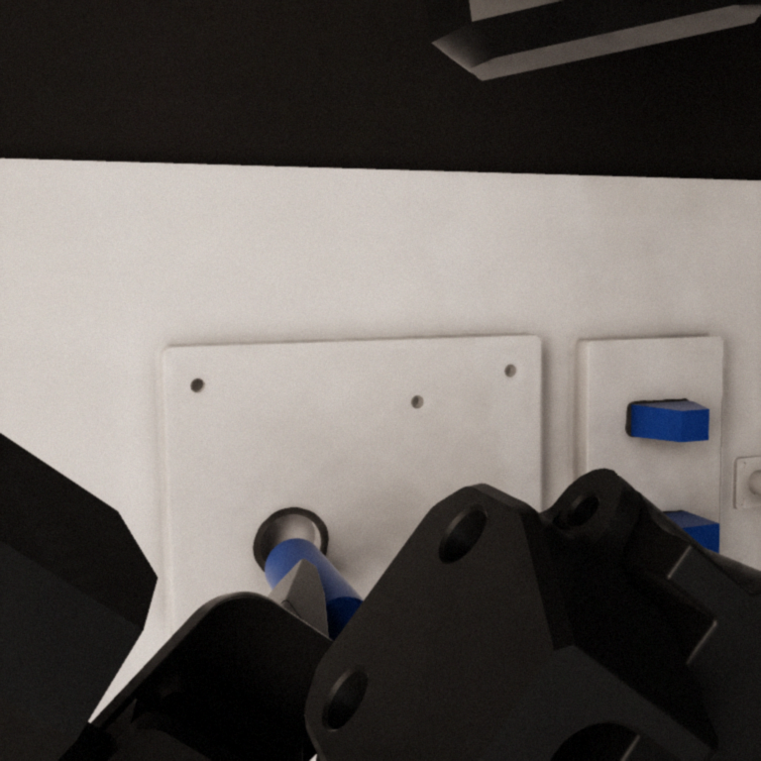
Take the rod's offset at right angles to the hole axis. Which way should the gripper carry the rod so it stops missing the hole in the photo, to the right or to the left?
It should carry it to the right.

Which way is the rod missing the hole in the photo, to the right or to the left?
It's missing it to the left.

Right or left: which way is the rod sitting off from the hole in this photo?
left

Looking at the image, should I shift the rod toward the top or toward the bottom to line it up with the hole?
Shift it toward the top of the image.
